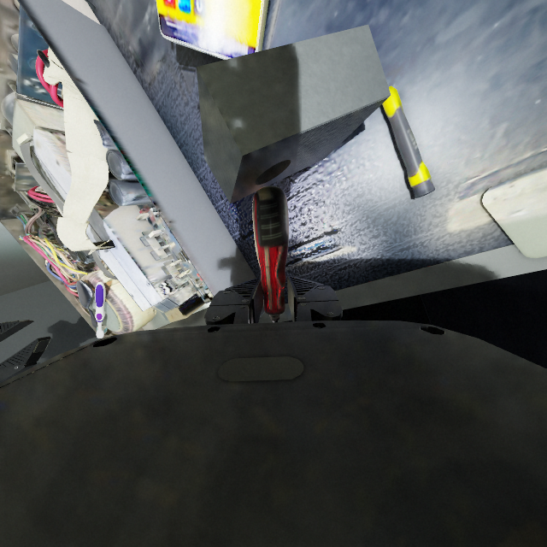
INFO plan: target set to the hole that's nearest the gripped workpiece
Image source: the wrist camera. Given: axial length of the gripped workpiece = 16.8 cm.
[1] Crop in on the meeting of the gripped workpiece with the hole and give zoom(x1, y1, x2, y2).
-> zoom(200, 140, 400, 340)
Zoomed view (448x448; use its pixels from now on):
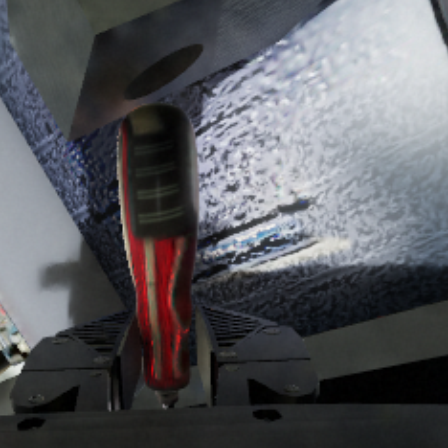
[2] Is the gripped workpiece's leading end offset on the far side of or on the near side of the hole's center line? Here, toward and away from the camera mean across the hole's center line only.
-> Far side
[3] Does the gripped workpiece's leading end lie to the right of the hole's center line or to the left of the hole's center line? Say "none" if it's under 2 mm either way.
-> Left
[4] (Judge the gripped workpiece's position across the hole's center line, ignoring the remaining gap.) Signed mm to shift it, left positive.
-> -7.2 mm
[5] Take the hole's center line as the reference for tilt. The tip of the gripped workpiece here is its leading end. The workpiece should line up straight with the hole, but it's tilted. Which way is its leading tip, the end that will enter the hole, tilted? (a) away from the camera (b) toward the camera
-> a
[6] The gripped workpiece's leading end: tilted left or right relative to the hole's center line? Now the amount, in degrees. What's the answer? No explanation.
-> Right, 26°
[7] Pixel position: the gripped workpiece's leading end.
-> (155, 104)
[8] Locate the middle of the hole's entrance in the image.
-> (162, 74)
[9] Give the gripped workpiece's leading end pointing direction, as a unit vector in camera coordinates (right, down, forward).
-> [-0.05, -0.98, -0.21]
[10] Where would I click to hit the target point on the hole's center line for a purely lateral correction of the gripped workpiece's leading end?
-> (170, 89)
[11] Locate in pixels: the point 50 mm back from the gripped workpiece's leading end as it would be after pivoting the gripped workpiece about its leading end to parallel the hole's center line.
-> (214, 220)
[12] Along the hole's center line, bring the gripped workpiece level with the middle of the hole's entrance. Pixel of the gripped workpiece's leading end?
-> (148, 90)
